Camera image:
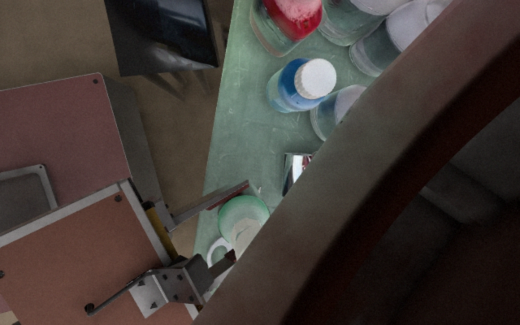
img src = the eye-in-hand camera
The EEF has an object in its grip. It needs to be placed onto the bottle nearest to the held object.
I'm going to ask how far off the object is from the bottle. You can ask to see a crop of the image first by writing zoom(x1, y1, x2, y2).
zoom(220, 190, 320, 290)
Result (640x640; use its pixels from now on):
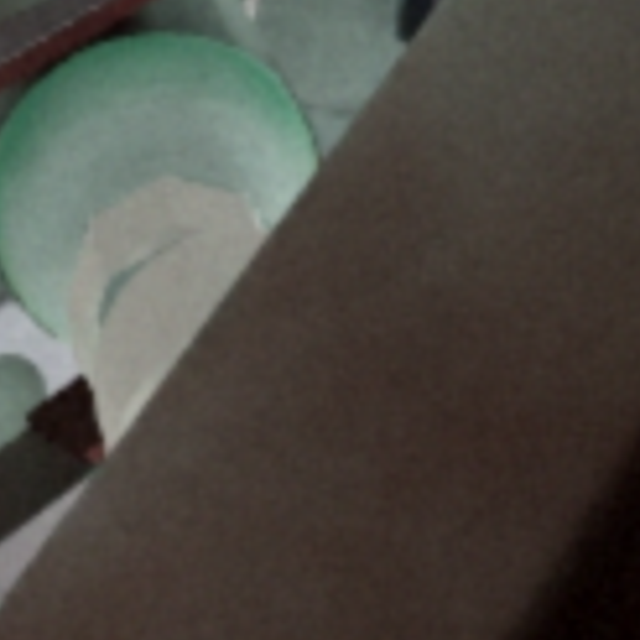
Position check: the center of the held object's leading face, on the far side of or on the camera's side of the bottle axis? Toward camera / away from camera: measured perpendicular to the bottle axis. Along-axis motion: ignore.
Far side
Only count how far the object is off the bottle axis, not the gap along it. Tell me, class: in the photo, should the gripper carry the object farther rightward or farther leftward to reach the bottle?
It should carry it farther leftward.
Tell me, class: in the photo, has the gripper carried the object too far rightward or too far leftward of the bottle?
It has carried it too far rightward.
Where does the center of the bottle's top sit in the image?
(191, 338)
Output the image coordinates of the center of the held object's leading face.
(236, 365)
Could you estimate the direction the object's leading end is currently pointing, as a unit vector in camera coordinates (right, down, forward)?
[-0.12, -0.06, 0.99]
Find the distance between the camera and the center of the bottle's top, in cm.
20.3 cm
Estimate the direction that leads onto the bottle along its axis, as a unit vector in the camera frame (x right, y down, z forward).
[-0.14, -0.13, 0.98]
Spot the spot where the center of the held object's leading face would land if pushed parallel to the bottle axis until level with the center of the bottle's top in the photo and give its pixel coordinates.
(232, 352)
